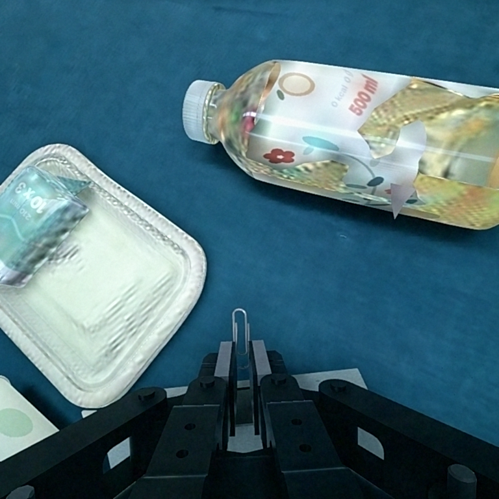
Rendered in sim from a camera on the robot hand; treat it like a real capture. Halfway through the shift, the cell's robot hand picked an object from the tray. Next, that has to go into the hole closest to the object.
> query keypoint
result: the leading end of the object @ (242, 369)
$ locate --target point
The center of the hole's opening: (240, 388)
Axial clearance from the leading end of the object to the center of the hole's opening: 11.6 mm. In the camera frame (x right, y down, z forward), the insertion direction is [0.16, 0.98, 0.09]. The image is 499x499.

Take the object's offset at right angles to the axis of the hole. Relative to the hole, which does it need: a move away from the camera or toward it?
away
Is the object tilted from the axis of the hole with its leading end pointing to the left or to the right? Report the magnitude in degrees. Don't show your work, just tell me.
Left, 7.5°
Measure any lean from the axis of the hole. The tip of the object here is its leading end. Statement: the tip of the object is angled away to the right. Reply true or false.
false
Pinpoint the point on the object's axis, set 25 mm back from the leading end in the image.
(240, 316)
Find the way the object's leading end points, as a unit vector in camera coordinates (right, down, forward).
[0.03, 1.00, 0.09]
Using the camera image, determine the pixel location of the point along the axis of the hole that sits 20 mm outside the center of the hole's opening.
(233, 348)
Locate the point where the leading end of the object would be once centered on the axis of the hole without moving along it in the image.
(236, 365)
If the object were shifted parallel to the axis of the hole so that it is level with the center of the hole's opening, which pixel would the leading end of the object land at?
(246, 392)
